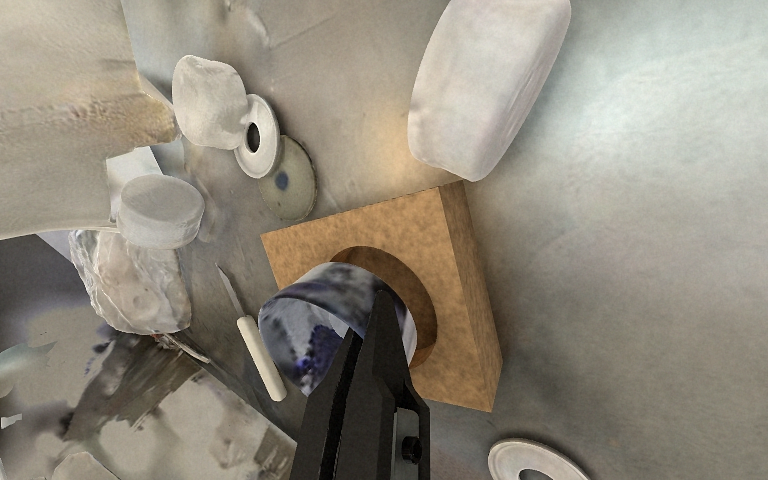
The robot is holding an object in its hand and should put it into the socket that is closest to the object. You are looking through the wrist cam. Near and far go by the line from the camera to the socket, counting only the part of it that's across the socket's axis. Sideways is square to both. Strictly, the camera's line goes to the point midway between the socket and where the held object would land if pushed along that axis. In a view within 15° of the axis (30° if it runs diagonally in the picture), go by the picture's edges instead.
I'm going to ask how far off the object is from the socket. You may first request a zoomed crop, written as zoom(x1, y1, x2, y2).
zoom(290, 220, 510, 440)
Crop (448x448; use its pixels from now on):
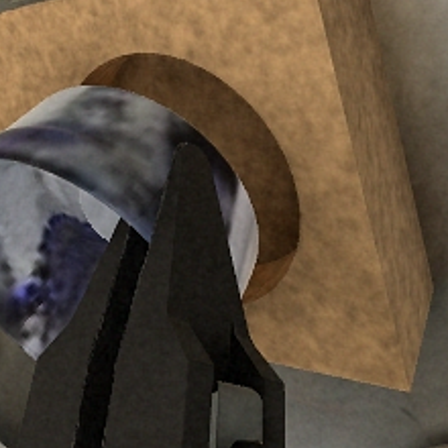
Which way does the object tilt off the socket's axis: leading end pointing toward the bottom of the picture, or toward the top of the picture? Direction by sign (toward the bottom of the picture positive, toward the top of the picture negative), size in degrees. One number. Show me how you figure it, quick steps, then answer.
Leading end at (137,194)
20 mm back along its center line: (85,261)
If it were straight, that would be at (76,245)
The difference has a component of 18.2 px toward the bottom of the picture
At about 5.19 px/mm, that's 18.2 / 5.19 = 3.5 mm
Its rear end leans asin(3.5 / 20) = 10° that way, so its leading end points toward the top of the picture
Answer: -10
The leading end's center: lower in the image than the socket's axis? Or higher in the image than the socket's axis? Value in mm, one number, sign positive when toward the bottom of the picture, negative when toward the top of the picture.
-3.0
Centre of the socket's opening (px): (168,184)
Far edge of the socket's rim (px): (102,240)
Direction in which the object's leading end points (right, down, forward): [0.43, -0.43, 0.79]
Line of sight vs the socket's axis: 46 degrees
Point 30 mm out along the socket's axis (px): (83,260)
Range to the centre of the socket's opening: 13.4 cm
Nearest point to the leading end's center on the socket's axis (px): (145,204)
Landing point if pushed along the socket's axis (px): (160,175)
